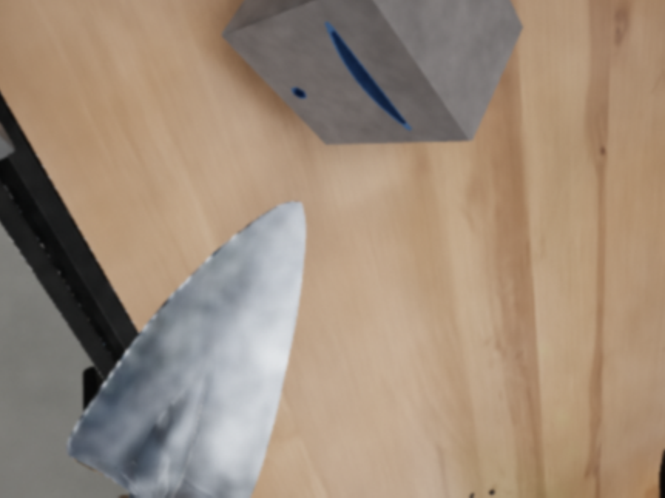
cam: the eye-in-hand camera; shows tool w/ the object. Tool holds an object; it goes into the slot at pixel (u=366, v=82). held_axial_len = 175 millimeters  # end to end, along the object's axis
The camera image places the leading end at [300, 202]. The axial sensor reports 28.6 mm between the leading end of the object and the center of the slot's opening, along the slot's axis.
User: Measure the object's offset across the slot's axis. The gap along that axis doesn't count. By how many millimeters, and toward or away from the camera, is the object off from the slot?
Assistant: 19.4 mm away from the camera.

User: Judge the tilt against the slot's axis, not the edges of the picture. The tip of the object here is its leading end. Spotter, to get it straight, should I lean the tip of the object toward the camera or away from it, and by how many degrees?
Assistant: Toward the camera, 2°

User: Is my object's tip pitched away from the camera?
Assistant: Yes.
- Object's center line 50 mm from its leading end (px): [202, 381]
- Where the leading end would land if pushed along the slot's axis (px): [346, 117]
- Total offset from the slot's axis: 0.0194 m
